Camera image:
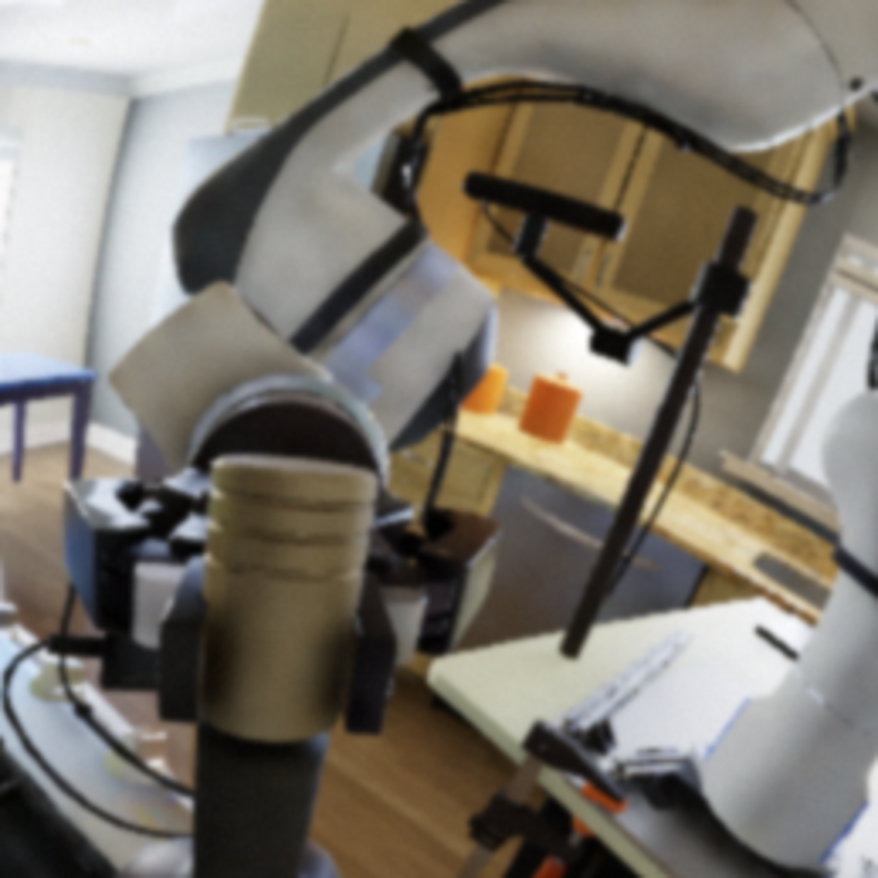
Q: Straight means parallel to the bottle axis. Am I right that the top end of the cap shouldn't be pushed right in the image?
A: No
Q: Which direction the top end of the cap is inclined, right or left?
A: It is inclined to the left.
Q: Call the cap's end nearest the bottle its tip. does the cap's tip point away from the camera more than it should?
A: no
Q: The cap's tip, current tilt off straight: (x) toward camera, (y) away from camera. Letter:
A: x
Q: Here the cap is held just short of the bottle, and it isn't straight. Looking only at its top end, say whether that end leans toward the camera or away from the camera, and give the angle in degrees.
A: Away from the camera, 11°
